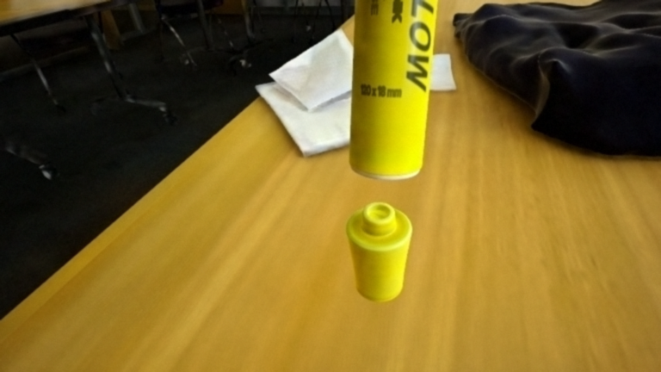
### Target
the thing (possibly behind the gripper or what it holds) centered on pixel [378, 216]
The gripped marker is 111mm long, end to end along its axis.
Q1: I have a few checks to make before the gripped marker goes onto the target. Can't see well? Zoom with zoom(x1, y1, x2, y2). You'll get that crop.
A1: zoom(260, 30, 510, 280)
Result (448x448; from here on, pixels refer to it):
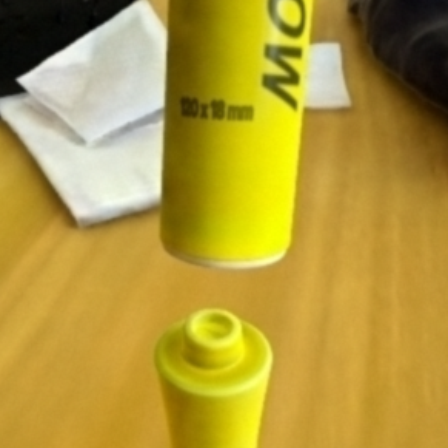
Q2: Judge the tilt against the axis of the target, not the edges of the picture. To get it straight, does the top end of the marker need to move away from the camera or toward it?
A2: Toward
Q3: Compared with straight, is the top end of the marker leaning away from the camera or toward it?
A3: Away
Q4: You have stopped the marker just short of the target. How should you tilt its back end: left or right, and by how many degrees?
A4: Left, 3°
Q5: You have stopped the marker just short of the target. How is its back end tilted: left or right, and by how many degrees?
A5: Right, 3°
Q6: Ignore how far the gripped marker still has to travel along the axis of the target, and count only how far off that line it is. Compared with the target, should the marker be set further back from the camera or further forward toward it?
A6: Further forward
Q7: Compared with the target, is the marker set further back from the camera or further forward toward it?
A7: Further back
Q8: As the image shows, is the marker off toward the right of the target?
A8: Yes
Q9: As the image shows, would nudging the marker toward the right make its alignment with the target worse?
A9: Yes
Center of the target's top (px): (211, 334)
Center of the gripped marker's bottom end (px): (222, 247)
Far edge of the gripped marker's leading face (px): (221, 228)
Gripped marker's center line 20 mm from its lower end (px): (233, 103)
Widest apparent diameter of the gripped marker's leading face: 129 px
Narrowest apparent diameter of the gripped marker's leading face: 43 px
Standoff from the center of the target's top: 0.0153 m
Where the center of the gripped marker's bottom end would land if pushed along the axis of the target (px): (222, 330)
